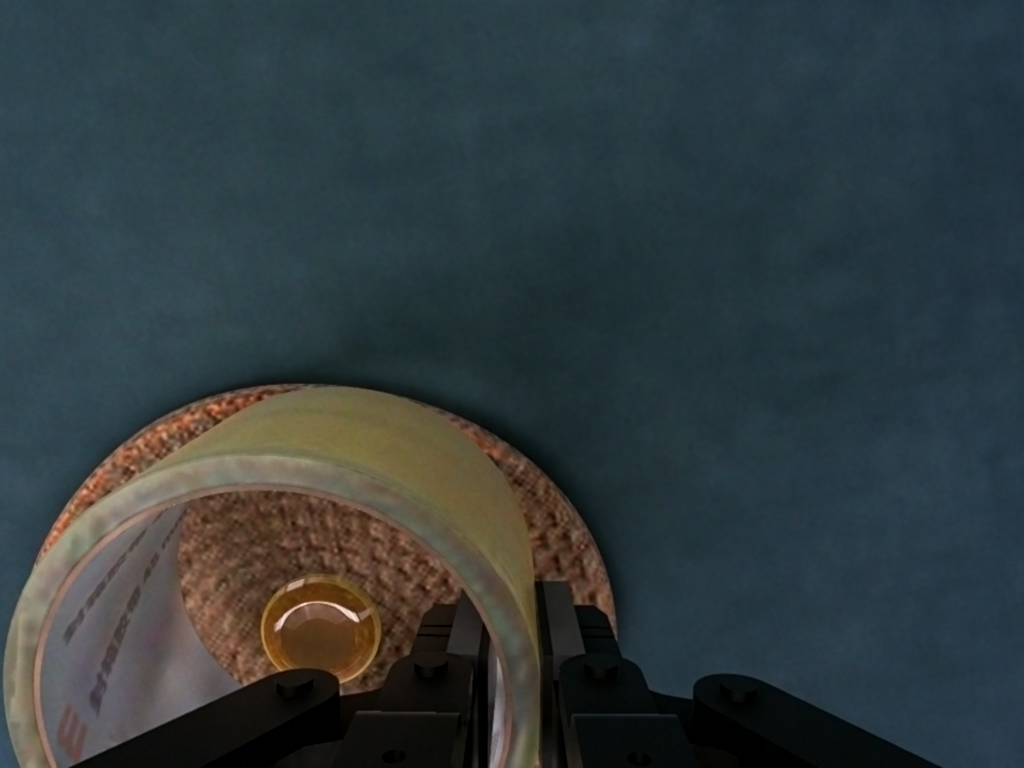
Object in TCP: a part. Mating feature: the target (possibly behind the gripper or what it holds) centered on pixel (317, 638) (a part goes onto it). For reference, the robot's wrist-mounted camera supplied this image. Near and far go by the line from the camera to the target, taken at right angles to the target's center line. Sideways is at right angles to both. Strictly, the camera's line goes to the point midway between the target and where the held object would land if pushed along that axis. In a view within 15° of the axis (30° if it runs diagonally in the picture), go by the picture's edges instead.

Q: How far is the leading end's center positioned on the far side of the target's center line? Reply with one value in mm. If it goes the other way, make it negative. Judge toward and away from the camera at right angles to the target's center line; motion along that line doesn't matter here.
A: -23.3
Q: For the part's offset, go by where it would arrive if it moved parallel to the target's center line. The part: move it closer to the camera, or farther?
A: Farther
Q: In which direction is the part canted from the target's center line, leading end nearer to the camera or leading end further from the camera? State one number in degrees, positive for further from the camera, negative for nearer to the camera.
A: -1
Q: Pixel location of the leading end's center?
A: [343, 573]
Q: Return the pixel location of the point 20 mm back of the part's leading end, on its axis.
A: [322, 615]
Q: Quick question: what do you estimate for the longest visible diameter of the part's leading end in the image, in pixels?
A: 383
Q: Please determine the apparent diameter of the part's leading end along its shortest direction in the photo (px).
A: 351
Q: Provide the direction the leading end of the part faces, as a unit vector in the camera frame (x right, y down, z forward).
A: [0.00, -0.19, 0.98]
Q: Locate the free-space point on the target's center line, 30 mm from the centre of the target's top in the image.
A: [285, 710]
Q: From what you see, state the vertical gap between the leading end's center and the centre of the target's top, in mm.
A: 9.1
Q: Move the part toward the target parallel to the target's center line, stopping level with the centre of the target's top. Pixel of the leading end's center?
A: [350, 557]
